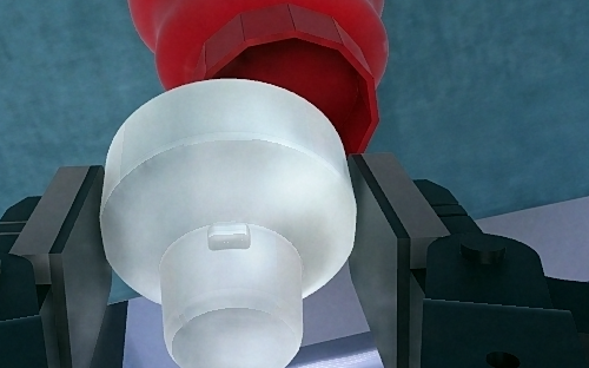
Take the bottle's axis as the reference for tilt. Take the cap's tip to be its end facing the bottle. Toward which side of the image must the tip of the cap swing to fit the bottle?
Left
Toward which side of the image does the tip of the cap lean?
Right
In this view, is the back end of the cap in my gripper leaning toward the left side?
Yes
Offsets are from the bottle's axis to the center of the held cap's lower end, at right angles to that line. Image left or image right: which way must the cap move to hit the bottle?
Image right
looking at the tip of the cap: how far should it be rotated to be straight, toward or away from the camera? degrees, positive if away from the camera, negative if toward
+9.5°
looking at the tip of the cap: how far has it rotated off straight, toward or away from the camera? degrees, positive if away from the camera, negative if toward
-9.5°
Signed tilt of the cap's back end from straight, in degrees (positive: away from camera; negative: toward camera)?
+9.5°
